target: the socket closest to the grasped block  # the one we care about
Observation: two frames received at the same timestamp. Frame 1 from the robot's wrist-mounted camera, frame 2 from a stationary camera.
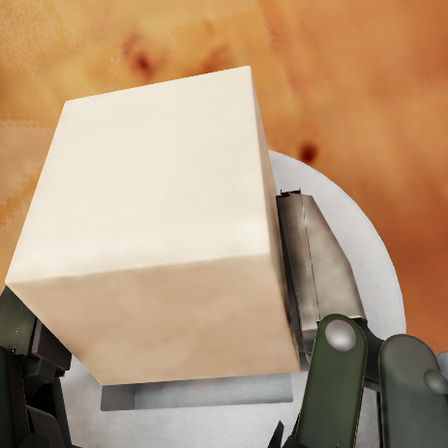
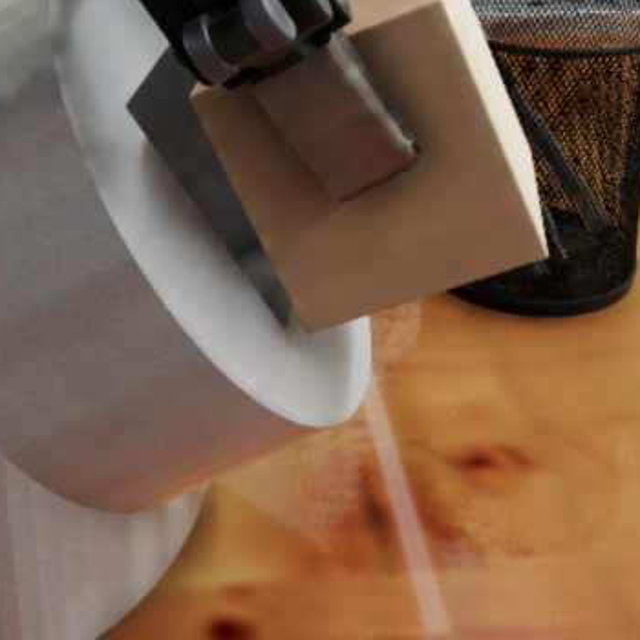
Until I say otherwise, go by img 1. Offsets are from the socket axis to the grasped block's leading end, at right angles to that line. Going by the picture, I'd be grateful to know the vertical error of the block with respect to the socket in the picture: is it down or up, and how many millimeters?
Up, 2.9 mm

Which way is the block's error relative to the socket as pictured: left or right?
Right

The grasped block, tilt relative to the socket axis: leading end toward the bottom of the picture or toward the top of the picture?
Down

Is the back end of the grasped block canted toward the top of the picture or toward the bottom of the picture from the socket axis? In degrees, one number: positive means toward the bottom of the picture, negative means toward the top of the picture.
-9

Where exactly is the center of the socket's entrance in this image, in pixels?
[192, 300]

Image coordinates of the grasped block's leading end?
[198, 279]

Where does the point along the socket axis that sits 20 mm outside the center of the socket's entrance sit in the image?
[177, 277]

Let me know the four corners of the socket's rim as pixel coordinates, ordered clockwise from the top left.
[117, 225], [270, 206], [293, 402], [99, 411]

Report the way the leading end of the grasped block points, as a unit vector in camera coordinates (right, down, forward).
[0.25, 0.71, 0.66]

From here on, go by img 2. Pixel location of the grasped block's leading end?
[266, 167]

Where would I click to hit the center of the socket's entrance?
[231, 168]

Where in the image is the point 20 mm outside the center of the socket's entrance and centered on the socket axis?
[297, 131]

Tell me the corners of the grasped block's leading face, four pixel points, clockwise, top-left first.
[231, 17], [328, 222], [306, 336], [186, 97]

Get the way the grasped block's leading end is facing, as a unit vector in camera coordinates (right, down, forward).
[-0.91, 0.34, 0.25]

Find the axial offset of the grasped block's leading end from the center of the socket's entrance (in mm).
9.7

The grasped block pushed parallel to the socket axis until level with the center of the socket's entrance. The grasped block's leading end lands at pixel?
[234, 185]

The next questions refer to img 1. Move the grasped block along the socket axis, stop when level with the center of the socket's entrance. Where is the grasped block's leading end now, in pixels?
[205, 290]

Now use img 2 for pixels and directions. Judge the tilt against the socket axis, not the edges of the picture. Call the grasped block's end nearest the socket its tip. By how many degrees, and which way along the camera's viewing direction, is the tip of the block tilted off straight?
3° toward the camera

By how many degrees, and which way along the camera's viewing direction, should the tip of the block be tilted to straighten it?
3° away from the camera
